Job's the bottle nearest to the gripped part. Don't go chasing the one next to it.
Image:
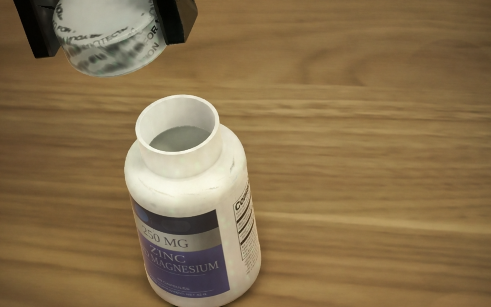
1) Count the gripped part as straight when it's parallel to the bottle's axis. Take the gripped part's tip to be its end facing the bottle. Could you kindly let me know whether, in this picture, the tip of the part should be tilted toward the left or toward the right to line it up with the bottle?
The tip should be tilted toward the left.

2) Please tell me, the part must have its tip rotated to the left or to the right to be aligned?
To the left.

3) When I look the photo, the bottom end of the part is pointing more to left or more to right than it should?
right

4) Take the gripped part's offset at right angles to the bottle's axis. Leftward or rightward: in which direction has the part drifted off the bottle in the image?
Leftward

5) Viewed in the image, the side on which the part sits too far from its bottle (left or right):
Left

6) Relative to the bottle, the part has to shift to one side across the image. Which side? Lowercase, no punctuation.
right

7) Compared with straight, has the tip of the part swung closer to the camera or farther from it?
closer

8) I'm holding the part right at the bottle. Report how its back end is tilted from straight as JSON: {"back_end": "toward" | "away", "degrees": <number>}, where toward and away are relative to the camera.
{"back_end": "away", "degrees": 3}

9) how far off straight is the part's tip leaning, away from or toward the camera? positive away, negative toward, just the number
-3°

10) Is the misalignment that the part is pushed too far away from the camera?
No

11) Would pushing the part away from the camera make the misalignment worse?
No
